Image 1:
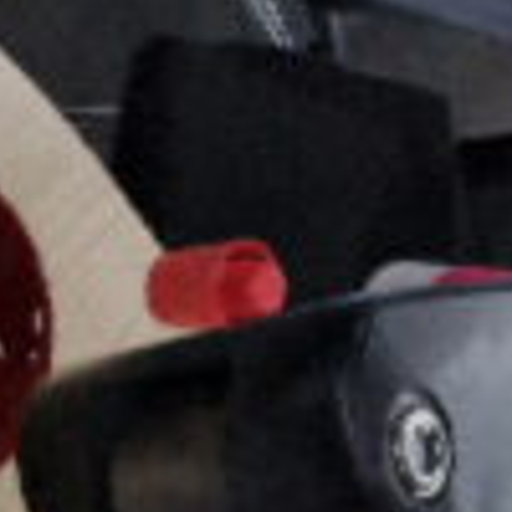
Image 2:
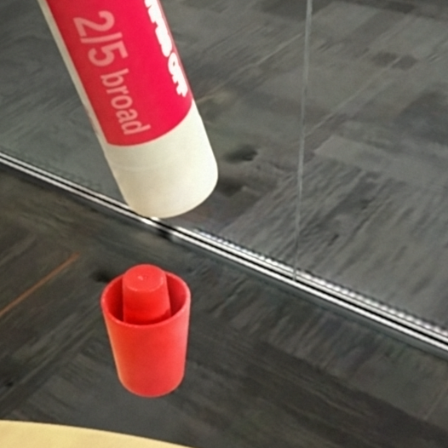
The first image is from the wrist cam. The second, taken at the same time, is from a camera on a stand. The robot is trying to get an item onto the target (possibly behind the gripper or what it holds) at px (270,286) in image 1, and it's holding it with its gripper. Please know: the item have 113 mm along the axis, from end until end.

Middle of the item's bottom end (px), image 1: (396,312)
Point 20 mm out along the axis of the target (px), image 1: (351,282)
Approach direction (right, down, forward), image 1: [-0.86, 0.00, 0.52]
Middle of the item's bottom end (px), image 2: (171,185)
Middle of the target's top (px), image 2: (143,277)
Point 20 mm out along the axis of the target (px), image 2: (138,197)
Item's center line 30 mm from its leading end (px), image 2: (119,52)
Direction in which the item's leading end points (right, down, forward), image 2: [0.32, 0.70, 0.63]
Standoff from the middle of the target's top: 25.5 mm
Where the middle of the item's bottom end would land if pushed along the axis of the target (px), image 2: (176,290)
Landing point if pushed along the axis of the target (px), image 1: (291,316)

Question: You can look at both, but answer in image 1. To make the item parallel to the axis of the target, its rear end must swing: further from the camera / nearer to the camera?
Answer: Further

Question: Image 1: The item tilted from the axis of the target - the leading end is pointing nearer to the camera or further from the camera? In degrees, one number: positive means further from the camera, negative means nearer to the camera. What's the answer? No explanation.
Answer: 16

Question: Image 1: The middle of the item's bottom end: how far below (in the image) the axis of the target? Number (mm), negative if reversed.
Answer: 5.8

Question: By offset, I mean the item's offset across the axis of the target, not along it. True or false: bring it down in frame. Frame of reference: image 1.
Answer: False

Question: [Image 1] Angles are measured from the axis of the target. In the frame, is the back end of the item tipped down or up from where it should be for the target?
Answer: down

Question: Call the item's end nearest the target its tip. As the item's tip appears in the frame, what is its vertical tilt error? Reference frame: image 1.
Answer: Tip tilted up

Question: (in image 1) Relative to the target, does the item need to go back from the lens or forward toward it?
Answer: Forward toward the lens, 5.7 mm.

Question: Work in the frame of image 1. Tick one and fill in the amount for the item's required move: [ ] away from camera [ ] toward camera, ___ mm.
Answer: Toward camera, 5.7 mm
